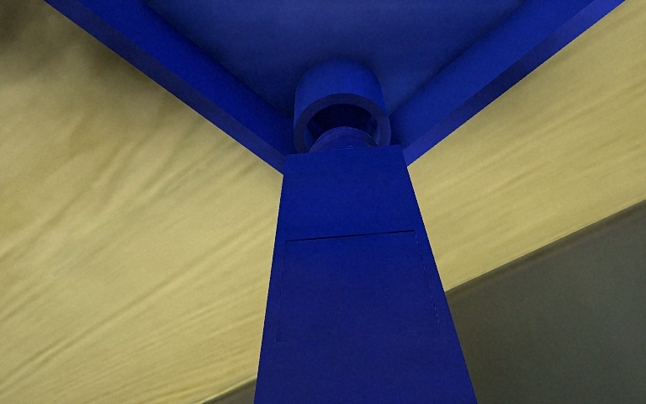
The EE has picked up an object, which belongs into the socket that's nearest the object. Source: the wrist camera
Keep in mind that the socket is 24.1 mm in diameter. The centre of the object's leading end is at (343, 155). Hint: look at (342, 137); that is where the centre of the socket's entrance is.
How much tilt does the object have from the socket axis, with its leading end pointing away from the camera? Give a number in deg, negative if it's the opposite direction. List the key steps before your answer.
If it were straight, the object would be seen about 35° from end-on
It's seen about 28° from end-on
Its back end leans 35 - 28 = 7° nearer to the camera, so its leading end points further from the camera
Final answer: 7
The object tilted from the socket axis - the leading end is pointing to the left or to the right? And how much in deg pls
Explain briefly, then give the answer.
Leading end at (343, 155)
50 mm back along its center line: (352, 256)
If it were straight, that would be at (355, 275)
The difference has a component of 1.0 px to the left
At about 4.29 px/mm, that's 1.0 / 4.29 = 0.2 mm
Its back end leans asin(0.2 / 50) = 0° that way
Final answer: 0°
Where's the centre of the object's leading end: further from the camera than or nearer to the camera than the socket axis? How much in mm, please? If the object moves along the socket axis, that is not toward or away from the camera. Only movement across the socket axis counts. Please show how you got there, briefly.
Leading end at (343, 155), socket at (342, 137)
Gap along the axis ≈ 7.0 mm
Pushed straight in, it lands at (342, 143)
Its miss has a component of 5.7 px further from the camera
Scale that way ≈ 2.6 px/mm
Offset = 5.7 / 2.6 = 2.2 mm
Final answer: 2.2 mm further
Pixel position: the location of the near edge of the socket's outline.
(339, 103)
